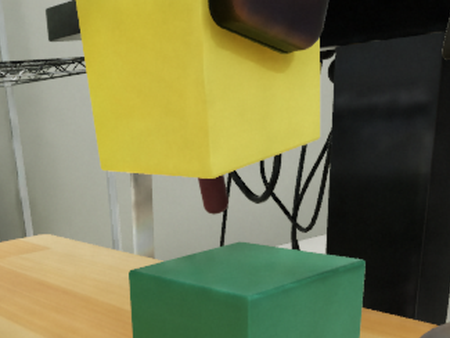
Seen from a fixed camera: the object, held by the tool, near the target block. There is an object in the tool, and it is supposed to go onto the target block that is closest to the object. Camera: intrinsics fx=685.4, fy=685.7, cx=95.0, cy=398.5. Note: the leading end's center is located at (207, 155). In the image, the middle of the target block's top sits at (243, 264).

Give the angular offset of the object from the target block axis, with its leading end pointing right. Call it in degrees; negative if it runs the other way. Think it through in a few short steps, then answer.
Leading end at (207, 155)
20 mm back along its center line: (198, 35)
If it were straight, that would be at (205, 34)
The difference has a component of 7.1 px left
At about 5.88 px/mm, that's 7.1 / 5.88 = 1.2 mm
Its rear end leans asin(1.2 / 20) = 3° that way, so its leading end points right
Final answer: 3

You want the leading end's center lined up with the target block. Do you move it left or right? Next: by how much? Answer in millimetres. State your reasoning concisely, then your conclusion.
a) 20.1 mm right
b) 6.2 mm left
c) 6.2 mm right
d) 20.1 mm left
Leading end at (207, 155), target block at (243, 264)
Gap along the axis ≈ 17.3 mm
Pushed straight on, it lands at (209, 248)
Its miss has a component of 34.2 px left
Scale that way ≈ 5.49 px/mm
Offset = 34.2 / 5.49 = 6.2 mm
Final answer: c

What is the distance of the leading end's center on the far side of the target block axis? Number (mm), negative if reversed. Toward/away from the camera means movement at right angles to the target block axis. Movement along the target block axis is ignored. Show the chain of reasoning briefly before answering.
Leading end at (207, 155), target block at (243, 264)
Gap along the axis ≈ 17.3 mm
Pushed straight on, it lands at (209, 248)
Its miss has a component of 17.2 px to the far side
Scale that way ≈ 1.21 px/mm
Offset = 17.2 / 1.21 = 14.2 mm
Final answer: 14.2

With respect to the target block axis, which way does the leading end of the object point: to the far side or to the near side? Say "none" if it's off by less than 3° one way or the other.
Far side

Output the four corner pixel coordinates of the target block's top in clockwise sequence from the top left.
(125, 269), (239, 240), (369, 259), (248, 297)

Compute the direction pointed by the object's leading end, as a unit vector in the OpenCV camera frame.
[0.16, 0.86, 0.48]
